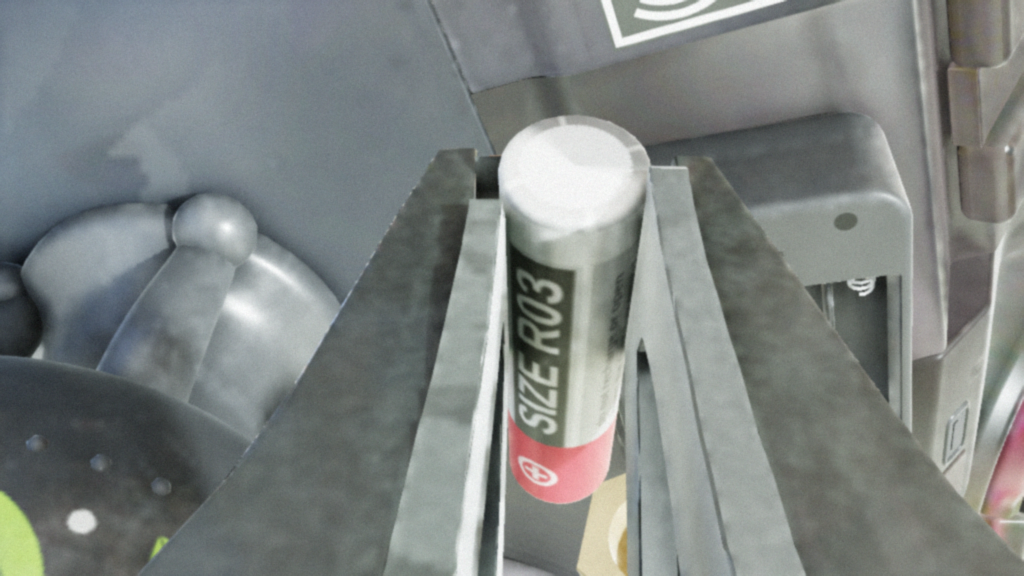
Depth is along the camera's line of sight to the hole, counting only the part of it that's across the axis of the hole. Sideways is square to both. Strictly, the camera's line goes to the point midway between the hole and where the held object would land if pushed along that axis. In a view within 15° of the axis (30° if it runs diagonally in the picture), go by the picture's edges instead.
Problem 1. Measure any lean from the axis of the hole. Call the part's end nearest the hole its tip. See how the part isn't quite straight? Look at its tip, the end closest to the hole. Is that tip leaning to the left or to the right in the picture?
Left
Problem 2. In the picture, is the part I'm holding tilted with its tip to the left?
Yes
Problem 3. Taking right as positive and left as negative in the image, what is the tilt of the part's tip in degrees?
-14°
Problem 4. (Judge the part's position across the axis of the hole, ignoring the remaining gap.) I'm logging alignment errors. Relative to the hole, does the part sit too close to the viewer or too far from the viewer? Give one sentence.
It sits too close to the viewer.
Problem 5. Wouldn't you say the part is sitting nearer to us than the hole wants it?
Yes
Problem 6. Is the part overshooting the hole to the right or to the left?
left
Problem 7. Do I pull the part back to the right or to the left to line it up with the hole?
right
